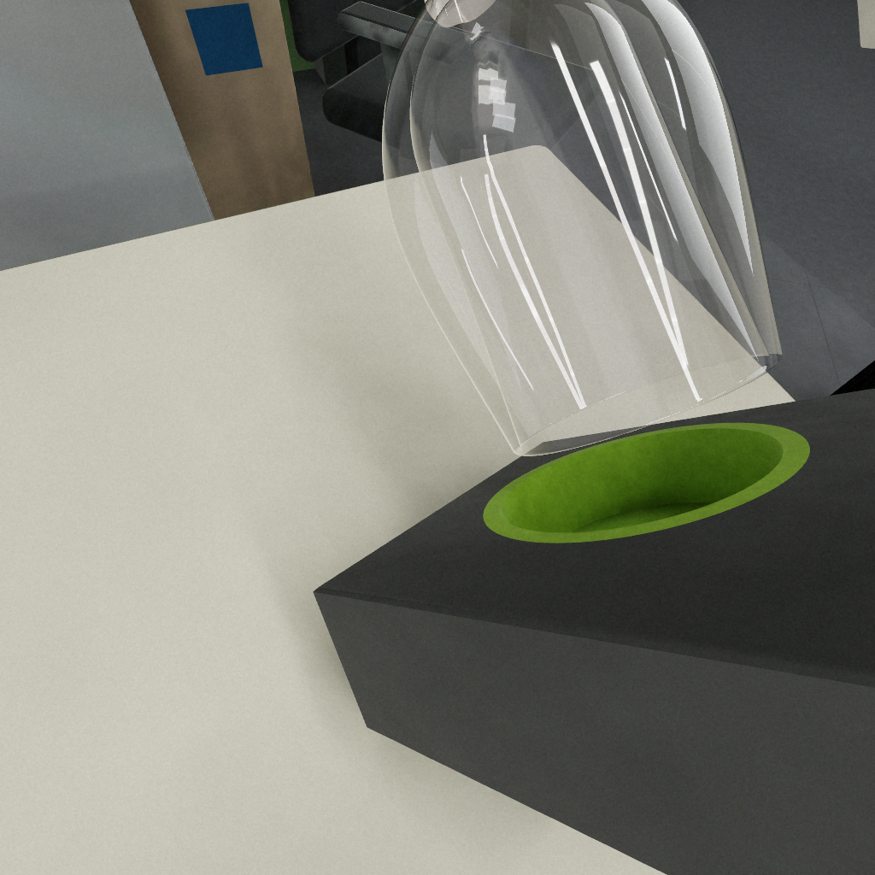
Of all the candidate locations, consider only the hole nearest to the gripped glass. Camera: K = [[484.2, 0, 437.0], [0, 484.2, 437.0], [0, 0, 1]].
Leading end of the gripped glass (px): (633, 406)
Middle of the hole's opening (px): (625, 473)
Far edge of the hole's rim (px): (618, 442)
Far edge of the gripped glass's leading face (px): (627, 392)
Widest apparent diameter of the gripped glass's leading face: 287 px
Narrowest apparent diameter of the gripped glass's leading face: 41 px
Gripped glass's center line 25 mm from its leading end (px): (592, 302)
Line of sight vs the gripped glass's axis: 81.5°
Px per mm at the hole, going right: 4.3
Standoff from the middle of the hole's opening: 0.0164 m
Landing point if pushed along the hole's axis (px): (653, 474)
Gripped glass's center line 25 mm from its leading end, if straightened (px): (602, 298)
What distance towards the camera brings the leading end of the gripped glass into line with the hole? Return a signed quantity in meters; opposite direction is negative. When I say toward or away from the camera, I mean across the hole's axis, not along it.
-0.0055
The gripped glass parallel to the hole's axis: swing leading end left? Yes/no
Yes
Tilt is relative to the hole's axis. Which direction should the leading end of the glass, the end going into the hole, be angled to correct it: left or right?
left
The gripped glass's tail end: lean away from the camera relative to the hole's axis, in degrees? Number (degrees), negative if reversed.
2.1
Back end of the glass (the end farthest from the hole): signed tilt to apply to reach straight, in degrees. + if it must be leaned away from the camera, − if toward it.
-2.1°
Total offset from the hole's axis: 0.0081 m
